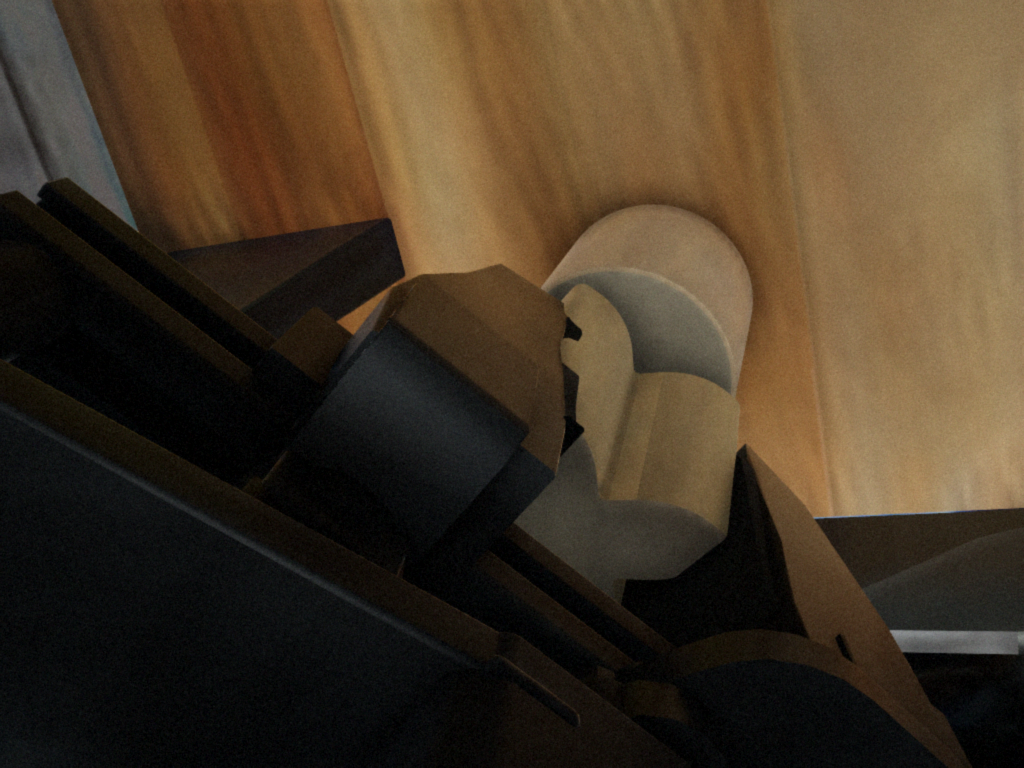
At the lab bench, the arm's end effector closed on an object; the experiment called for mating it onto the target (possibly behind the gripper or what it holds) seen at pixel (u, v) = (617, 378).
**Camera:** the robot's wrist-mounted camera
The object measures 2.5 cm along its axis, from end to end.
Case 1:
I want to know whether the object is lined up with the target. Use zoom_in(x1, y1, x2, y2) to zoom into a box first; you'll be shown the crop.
zoom_in(360, 240, 800, 680)
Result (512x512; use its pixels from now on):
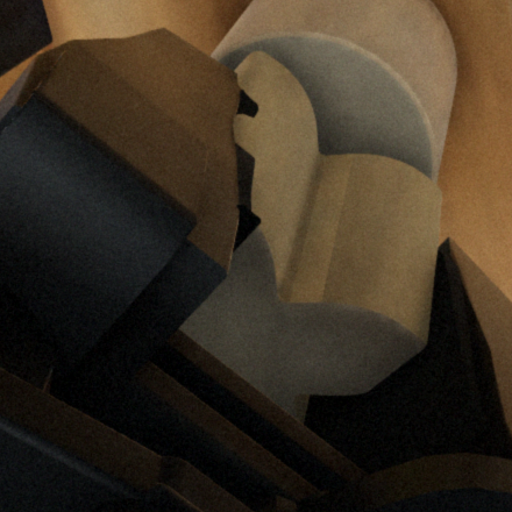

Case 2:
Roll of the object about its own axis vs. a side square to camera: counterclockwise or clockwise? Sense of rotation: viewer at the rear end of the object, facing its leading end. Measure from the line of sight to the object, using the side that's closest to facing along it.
Clockwise

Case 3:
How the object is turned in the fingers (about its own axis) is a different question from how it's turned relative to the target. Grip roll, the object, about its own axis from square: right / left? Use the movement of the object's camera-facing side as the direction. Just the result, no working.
Left

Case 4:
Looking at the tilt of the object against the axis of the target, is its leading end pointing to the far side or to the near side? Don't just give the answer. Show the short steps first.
Leading end at (278, 196)
20 mm back along its center line: (242, 312)
If it were straight, that would be at (232, 296)
The difference has a component of 10.3 px to the far side
At about 9.37 px/mm, that's 10.3 / 9.37 = 1.1 mm
Its rear end leans asin(1.1 / 20) = 3° that way, so its leading end points to the near side
So: Near side

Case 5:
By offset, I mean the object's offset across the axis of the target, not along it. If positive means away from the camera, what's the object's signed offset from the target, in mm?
+1.9 mm

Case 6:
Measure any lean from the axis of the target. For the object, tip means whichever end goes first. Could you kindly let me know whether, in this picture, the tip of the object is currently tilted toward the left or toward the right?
The tip is tilted toward the left.

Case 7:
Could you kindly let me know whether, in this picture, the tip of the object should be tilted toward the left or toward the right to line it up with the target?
The tip should be tilted toward the right.

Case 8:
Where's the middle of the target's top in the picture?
(299, 160)

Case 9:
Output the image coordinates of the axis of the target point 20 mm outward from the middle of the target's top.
(258, 250)

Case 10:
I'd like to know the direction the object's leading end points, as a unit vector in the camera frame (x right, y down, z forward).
[0.23, -0.49, 0.84]

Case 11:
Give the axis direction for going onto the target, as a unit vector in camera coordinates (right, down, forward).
[0.28, -0.42, 0.87]

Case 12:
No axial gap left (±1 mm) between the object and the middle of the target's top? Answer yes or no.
No

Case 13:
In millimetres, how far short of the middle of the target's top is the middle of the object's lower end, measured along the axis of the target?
5.8 mm

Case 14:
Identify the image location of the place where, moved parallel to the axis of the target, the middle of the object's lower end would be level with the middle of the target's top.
(289, 173)
